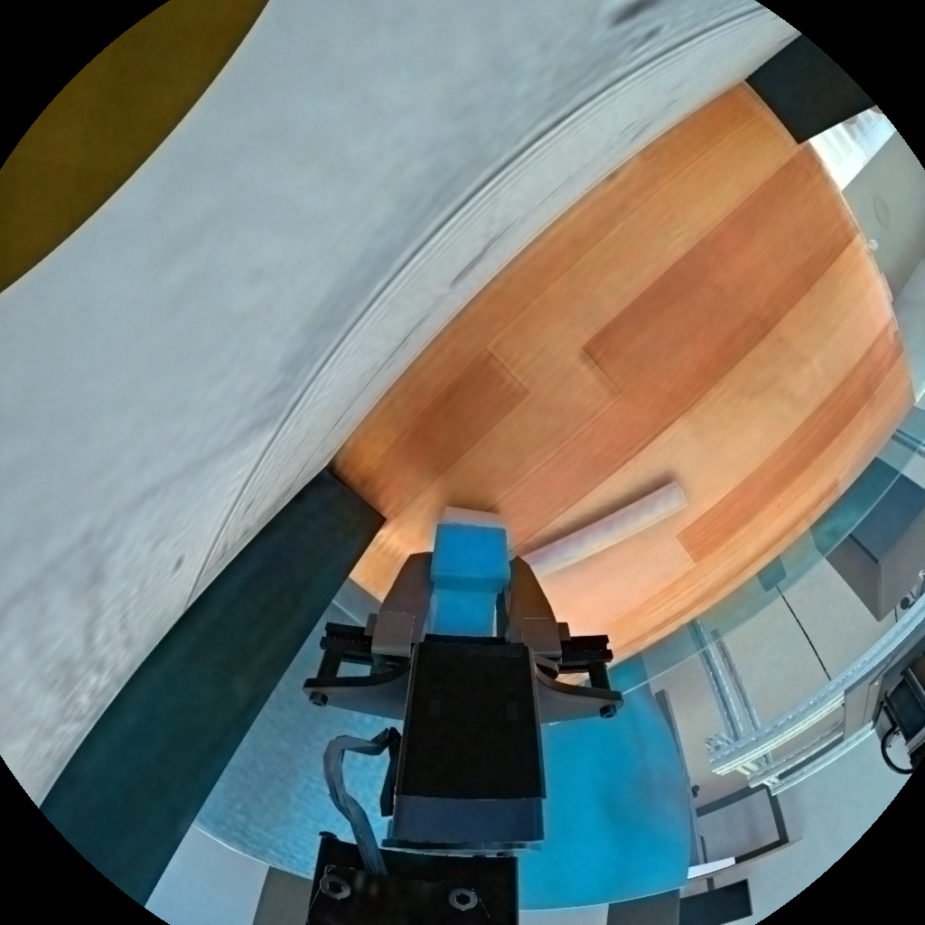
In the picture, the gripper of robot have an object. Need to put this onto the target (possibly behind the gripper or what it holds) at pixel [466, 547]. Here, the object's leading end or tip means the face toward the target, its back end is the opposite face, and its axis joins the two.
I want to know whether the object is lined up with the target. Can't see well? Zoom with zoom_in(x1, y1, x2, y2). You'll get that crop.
zoom_in(360, 450, 560, 650)
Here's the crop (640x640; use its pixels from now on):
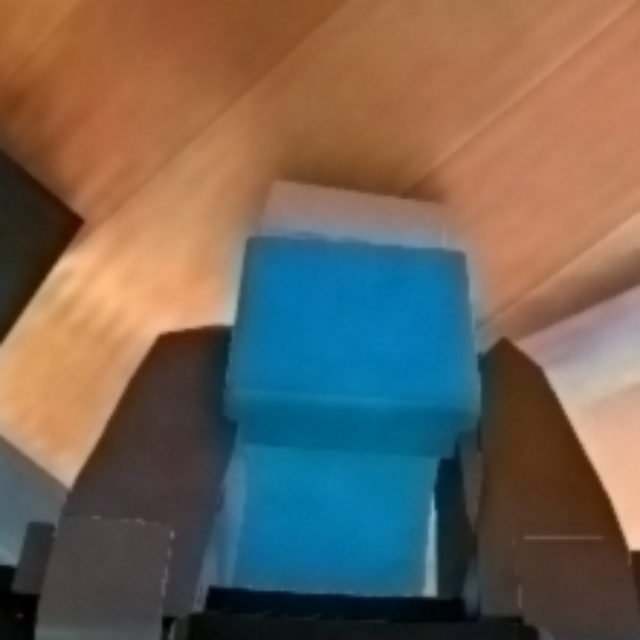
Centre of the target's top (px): [341, 312]
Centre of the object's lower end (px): [338, 396]
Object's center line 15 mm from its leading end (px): [335, 474]
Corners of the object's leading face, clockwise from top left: [246, 227], [467, 244], [411, 527], [233, 515]
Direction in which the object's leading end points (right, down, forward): [0.03, -0.48, 0.88]
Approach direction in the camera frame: [0.12, -0.40, 0.91]
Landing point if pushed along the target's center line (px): [354, 304]
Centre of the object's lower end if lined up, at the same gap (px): [323, 404]
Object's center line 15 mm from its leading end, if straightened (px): [325, 466]
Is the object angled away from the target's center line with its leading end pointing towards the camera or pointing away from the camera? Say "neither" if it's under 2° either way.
Towards
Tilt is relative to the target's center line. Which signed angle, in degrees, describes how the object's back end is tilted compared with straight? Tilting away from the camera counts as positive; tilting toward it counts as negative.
+5°
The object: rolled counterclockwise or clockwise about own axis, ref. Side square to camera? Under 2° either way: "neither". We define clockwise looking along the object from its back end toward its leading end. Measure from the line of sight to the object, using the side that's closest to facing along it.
Clockwise
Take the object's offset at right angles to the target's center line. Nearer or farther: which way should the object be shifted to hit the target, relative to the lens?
Farther
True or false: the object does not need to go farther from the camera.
False
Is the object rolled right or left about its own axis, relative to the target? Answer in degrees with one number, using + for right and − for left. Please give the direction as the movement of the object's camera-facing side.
0
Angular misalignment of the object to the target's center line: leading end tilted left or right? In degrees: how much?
6° left
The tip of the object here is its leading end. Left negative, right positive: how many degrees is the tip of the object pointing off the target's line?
-6°
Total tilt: 7°
